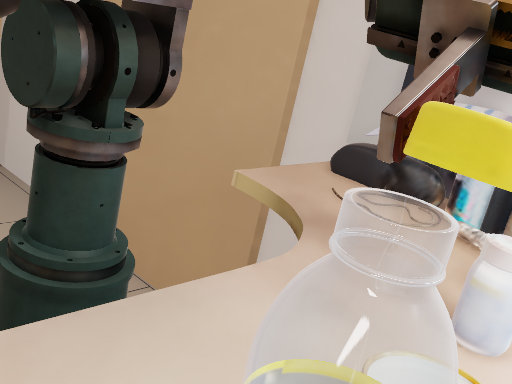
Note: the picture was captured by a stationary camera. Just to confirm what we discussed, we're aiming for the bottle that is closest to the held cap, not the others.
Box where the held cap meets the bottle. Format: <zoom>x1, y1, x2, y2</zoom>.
<zoom>252, 110, 512, 370</zoom>
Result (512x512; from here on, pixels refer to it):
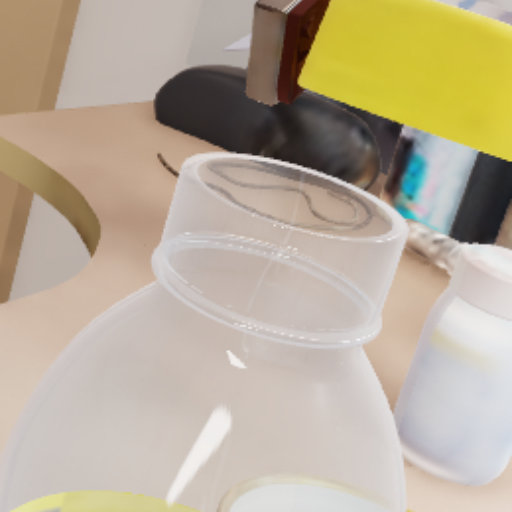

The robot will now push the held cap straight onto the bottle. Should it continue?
No. Tilt the held cap's rear end 3 deg left and 11 deg to the near side, pivoting on its lower end. Shift the held cap 15.7 mm left and 3.8 mm to the far side. Then guide it straight on.
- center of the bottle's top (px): [294, 195]
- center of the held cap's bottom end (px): [425, 129]
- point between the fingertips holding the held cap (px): [421, 110]
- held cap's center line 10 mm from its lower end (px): [450, 66]
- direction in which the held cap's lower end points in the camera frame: [-0.33, 0.93, 0.15]
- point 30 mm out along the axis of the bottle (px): [350, 16]
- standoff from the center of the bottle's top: 17.1 mm
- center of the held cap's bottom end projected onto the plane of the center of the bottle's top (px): [389, 232]
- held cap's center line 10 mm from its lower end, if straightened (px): [446, 66]
